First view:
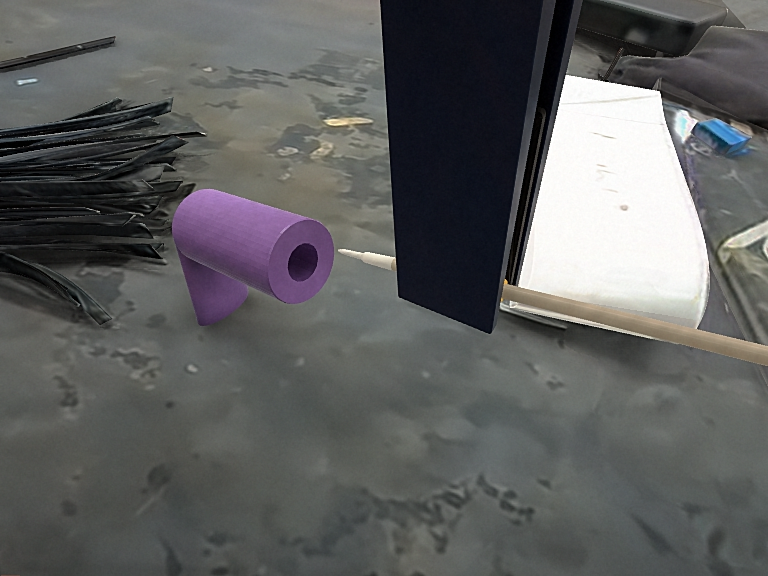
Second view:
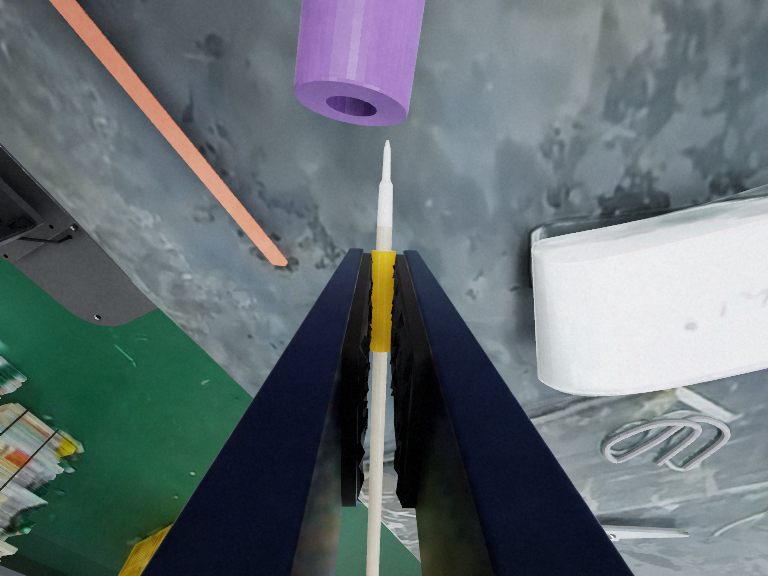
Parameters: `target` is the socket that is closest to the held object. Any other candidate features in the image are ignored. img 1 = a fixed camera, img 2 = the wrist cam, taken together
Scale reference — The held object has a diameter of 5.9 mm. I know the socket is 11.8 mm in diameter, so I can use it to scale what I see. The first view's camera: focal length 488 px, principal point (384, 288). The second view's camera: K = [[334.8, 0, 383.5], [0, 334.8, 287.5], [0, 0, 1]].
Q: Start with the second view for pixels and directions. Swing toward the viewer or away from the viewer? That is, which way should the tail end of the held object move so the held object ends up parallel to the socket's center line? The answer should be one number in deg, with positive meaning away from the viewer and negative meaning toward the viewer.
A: -1

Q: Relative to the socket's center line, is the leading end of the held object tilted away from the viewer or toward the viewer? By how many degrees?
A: toward, 1°

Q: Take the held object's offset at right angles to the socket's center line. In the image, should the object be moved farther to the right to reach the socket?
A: No

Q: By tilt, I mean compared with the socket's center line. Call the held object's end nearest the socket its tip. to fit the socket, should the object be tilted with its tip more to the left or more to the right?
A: right

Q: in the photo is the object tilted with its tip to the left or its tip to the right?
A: left
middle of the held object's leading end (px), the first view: (338, 250)
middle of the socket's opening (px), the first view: (303, 262)
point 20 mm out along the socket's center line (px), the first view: (352, 281)
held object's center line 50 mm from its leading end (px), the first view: (495, 289)
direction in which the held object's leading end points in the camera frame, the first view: [-0.84, -0.23, 0.50]
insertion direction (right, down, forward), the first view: [-0.77, -0.29, 0.57]
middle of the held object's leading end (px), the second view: (387, 140)
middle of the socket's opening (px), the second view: (351, 106)
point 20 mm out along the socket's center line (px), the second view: (340, 194)
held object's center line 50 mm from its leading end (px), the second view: (380, 341)
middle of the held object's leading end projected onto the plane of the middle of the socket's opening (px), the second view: (391, 113)
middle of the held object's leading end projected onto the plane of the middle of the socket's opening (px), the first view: (324, 245)
